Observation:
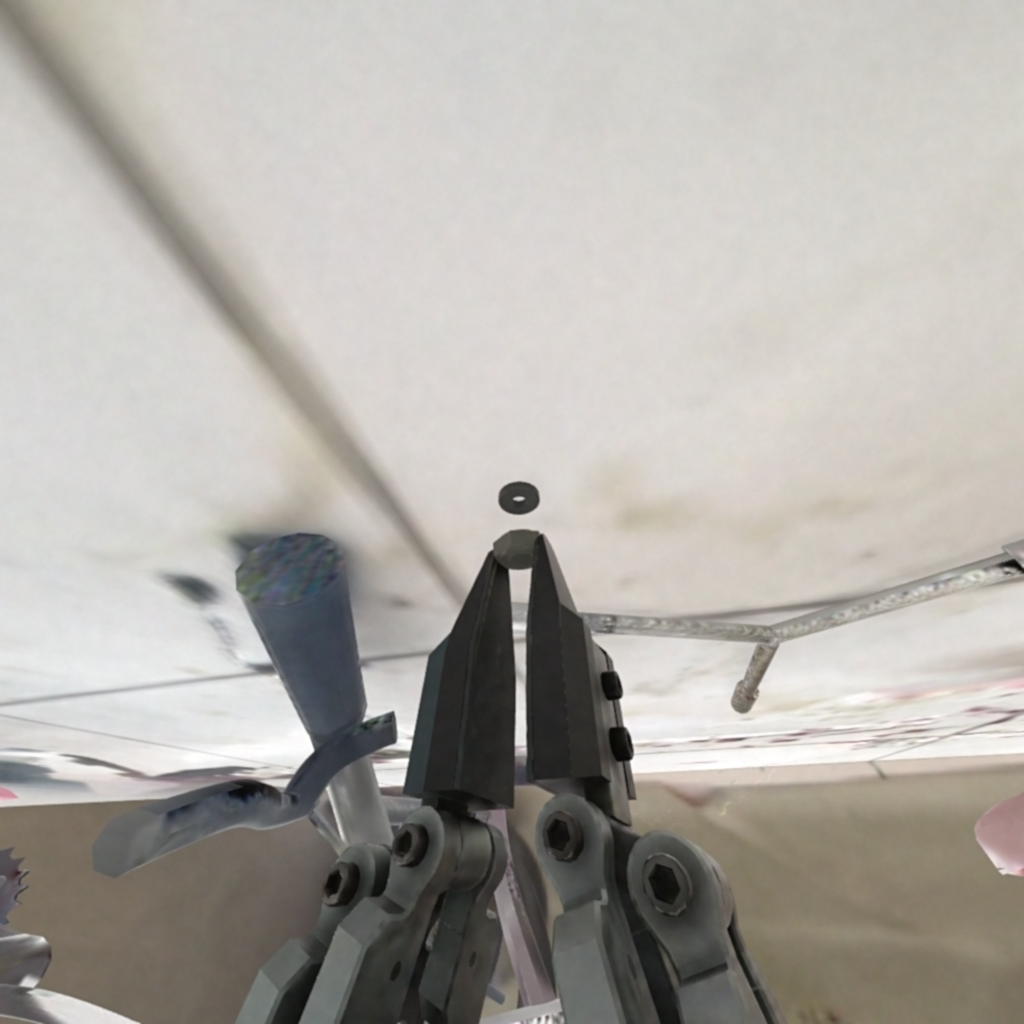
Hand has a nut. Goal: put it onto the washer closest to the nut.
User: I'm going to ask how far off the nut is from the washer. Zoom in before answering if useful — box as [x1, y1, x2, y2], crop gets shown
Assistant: [460, 490, 570, 600]
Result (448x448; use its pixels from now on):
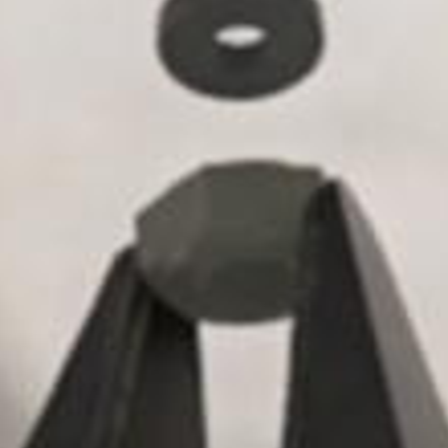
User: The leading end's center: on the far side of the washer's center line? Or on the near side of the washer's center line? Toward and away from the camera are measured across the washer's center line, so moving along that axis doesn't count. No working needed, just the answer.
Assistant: Far side
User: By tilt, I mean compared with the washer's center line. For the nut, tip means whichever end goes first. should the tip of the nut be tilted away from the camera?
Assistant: yes
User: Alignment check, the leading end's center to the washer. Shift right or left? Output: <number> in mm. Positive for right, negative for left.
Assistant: 0.2
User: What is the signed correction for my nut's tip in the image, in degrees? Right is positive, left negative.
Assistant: 3°
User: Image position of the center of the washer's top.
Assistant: (241, 50)
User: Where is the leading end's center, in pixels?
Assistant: (244, 205)
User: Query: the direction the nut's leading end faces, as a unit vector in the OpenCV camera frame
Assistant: [-0.08, -0.82, 0.56]
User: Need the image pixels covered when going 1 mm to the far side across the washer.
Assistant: 8.8
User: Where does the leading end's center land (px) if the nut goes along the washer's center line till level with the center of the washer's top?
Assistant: (239, 76)
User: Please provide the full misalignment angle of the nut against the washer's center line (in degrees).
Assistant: 7°
